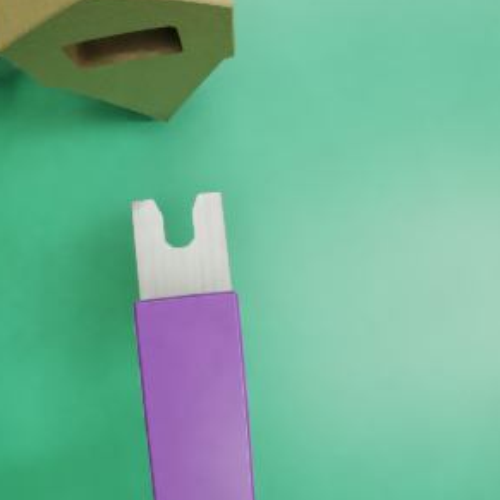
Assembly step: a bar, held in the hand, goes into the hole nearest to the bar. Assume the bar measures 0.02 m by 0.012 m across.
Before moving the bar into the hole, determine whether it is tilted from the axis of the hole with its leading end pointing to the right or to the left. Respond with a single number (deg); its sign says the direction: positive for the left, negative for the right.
0
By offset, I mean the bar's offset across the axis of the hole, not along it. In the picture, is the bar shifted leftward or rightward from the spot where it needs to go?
It's shifted rightward.
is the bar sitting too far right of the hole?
yes
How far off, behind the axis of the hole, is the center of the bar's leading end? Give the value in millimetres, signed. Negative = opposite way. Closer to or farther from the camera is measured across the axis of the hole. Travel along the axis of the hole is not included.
5
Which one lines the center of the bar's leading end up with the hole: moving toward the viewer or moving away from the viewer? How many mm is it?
Toward, 5 mm
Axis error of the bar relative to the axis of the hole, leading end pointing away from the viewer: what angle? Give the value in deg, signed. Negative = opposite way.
11
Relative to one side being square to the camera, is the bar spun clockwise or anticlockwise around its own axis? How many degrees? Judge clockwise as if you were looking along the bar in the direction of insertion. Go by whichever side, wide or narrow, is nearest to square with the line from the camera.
Anticlockwise, 3 deg
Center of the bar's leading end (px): (176, 198)
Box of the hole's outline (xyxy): [58, 25, 184, 70]
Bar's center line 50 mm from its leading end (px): (200, 443)
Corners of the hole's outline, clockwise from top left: (58, 47), (175, 25), (184, 52), (80, 70)
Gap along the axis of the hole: 33 mm
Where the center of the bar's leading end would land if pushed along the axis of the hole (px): (160, 53)
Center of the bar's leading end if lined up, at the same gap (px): (140, 199)
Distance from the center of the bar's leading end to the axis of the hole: 8 mm
